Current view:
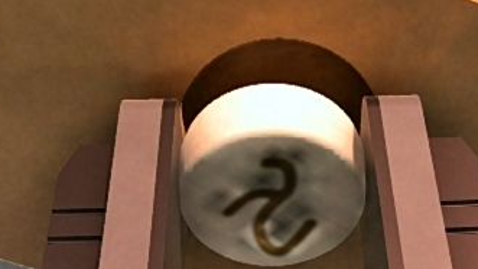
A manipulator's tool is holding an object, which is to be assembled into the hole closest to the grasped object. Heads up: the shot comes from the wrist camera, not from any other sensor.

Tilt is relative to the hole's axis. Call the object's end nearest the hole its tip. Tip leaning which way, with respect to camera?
Toward the camera.
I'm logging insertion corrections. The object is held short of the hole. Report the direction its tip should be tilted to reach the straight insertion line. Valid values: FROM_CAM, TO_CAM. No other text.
FROM_CAM
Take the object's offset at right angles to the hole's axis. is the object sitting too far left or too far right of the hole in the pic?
too far left
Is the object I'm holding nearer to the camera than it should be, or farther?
It's farther than it should be.
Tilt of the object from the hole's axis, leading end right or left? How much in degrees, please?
Left, 1 degree
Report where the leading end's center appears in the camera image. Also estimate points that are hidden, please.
(272, 151)
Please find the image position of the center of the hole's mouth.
(279, 131)
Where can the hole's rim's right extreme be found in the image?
(380, 133)
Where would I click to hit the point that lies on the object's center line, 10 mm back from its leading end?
(273, 203)
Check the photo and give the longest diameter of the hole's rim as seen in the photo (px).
203 px
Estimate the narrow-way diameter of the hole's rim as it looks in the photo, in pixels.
178 px
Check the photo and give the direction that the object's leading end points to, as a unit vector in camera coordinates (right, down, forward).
[-0.05, -0.61, 0.79]
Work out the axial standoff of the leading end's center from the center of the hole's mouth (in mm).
2.8 mm
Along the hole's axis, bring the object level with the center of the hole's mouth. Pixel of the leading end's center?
(272, 141)
